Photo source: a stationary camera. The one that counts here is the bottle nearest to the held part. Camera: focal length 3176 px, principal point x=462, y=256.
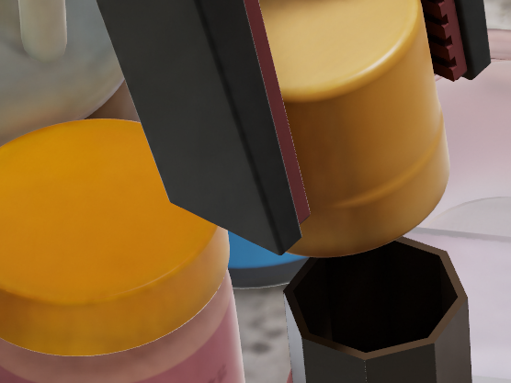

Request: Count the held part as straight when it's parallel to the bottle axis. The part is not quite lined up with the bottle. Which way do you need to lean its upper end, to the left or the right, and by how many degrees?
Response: To the right, 6°

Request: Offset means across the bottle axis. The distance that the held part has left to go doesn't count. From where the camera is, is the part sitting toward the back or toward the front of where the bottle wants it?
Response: back

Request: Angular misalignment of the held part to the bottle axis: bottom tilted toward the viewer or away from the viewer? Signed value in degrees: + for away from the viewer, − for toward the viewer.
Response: 0
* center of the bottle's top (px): x=374, y=292
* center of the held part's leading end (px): x=341, y=182
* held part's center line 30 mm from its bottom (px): x=306, y=29
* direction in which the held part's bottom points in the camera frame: [0.14, 0.71, 0.68]
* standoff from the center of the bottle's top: 20.1 mm
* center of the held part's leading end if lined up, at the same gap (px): x=366, y=195
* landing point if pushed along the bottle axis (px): x=350, y=279
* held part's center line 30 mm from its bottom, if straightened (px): x=327, y=26
